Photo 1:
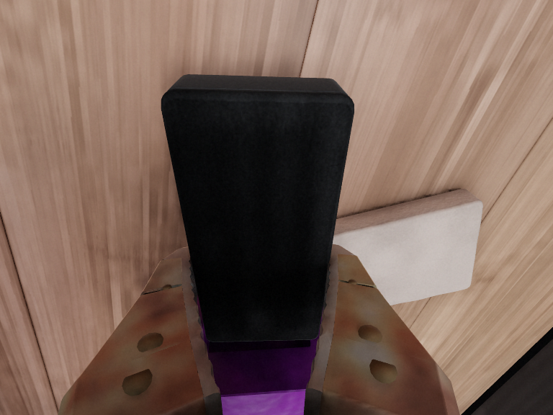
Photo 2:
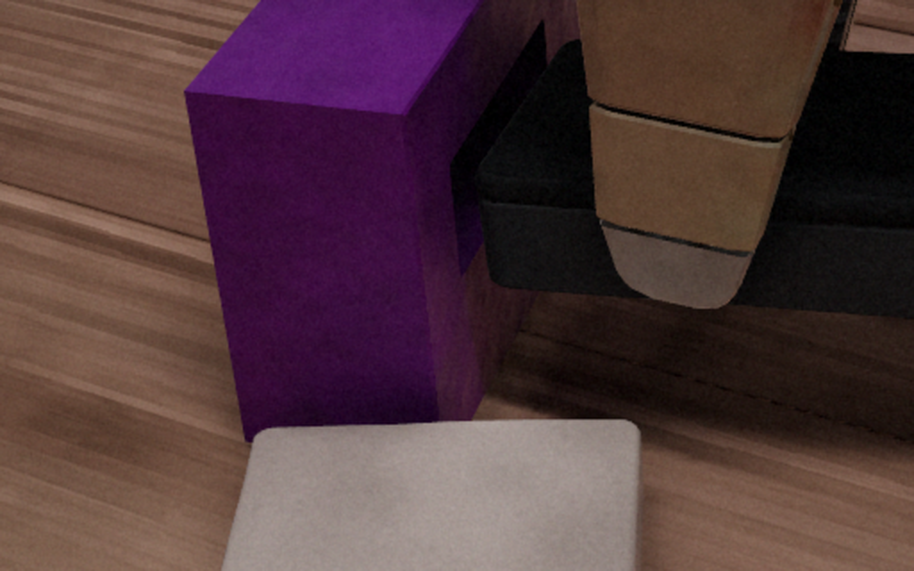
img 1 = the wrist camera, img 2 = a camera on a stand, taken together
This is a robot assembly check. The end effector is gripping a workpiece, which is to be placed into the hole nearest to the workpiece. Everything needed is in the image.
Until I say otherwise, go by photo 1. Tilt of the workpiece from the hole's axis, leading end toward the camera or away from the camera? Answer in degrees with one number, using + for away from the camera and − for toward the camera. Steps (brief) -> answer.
If it were straight, the workpiece would be seen about 38° from end-on
It's seen about 34° from end-on
Its rear end leans 38 - 34 = 4° toward the camera, so its leading end points away from the camera
So: 4
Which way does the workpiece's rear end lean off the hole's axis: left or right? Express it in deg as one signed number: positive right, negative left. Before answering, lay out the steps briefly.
Leading end at (263,321)
50 mm back along its center line: (262,259)
If it were straight, that would be at (261,255)
The difference has a component of 0.8 px right
At about 2.05 px/mm, that's 0.8 / 2.05 = 0.4 mm
Its rear end leans asin(0.4 / 50) = 0° that way
So: 0
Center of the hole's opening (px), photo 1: (255,328)
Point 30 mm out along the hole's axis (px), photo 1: (253,292)
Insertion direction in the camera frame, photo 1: [-0.01, 0.85, 0.53]
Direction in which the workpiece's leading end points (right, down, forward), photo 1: [-0.02, 0.82, 0.57]
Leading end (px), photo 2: (523,157)
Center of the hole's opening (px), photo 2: (503,143)
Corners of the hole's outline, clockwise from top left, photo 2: (544,16), (551,125), (460,279), (449,164)
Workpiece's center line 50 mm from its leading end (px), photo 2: (758,173)
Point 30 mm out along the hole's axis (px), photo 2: (641,159)
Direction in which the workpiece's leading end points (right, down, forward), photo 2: [-0.93, -0.08, 0.36]
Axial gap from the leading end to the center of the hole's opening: 6.0 mm
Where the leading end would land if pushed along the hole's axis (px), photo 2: (496,154)
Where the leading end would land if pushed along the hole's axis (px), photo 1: (263,328)
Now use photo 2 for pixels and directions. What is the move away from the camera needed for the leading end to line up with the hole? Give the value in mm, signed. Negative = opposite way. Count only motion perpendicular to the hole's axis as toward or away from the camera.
4.0
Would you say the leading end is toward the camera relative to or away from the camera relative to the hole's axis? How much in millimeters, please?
Toward, 4.0 mm
